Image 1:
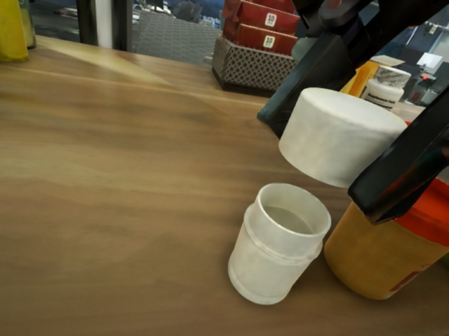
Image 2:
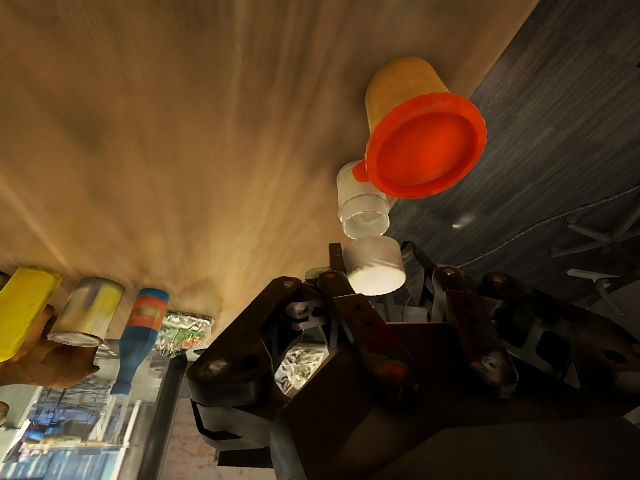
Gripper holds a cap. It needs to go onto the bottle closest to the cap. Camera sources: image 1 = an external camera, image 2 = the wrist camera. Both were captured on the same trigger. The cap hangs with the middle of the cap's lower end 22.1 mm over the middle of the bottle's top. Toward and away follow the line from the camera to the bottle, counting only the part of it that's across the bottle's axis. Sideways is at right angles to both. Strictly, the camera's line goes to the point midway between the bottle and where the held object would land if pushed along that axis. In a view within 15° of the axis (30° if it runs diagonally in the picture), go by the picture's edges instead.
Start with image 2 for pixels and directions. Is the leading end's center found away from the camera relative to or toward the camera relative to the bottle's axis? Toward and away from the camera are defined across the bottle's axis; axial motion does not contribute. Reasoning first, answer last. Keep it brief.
Image 2: leading end at (370, 252), bottle at (366, 226)
Image 1: leading end at (324, 158), bottle at (294, 206)
Let g be the gap along the axis, d the offset away from image 2's camera, and s the offset to the right in image 2
s ≈ 0.4 mm
In image 2 it looks 15.2 mm out along the axis: 0.78 g + 0.63 d = 15.2
In image 1 it looks 19.7 mm out along the axis: 0.81 g - 0.56 d - 0.18 s = 19.7
Solving: g = 22.1 mm, d = -3.3 mm
=> toward
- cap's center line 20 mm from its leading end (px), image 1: (353, 104)
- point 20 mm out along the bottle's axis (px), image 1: (315, 165)
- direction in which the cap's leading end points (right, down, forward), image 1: [-0.22, 0.80, 0.55]
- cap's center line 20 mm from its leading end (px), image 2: (375, 283)
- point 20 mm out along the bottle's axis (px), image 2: (370, 252)
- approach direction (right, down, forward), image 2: [-0.02, -0.80, 0.60]
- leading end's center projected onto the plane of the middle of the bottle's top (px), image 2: (366, 223)
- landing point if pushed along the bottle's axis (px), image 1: (299, 204)
